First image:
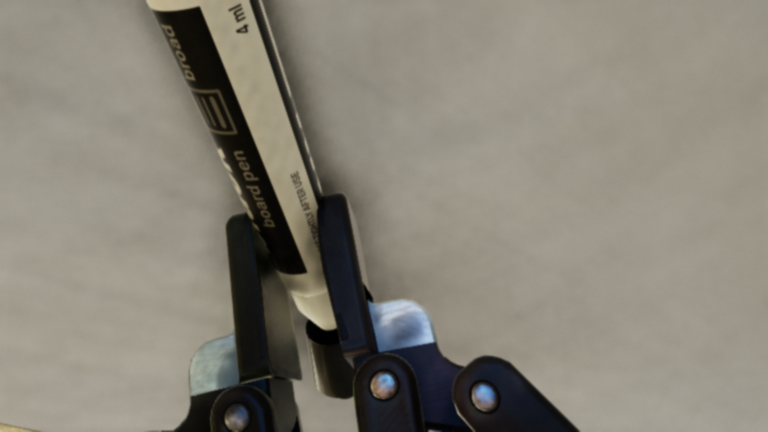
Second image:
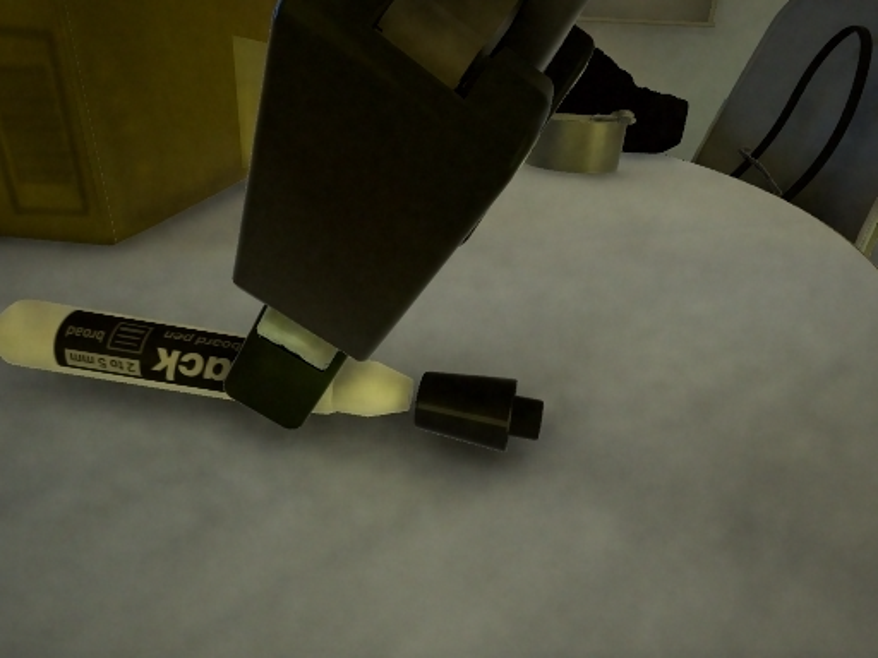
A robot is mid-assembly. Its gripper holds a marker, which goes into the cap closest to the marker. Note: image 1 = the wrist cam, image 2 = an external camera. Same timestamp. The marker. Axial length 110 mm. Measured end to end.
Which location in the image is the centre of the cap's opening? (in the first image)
(331, 325)
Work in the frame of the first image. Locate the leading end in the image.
(331, 318)
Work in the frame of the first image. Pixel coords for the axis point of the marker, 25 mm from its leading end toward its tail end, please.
(307, 258)
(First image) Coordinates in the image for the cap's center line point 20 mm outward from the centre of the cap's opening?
(319, 276)
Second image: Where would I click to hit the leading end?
(410, 395)
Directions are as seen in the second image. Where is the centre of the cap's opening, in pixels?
(423, 399)
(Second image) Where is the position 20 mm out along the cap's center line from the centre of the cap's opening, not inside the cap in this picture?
(349, 386)
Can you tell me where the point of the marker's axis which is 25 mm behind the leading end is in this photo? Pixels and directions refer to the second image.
(317, 380)
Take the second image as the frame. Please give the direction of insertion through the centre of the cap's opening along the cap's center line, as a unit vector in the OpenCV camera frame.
[0.97, 0.15, -0.18]
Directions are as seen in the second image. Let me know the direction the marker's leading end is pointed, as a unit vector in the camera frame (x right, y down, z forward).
[0.98, 0.15, -0.09]
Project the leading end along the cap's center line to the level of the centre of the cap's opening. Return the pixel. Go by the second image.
(423, 397)
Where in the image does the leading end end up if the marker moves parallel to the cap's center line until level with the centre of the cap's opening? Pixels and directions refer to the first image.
(332, 326)
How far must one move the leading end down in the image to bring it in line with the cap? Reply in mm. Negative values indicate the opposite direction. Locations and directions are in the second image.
+1
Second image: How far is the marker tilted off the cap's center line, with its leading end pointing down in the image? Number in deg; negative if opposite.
-1
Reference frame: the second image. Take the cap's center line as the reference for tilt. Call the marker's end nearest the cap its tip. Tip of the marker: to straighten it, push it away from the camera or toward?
Toward
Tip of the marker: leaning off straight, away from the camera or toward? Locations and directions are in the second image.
Away
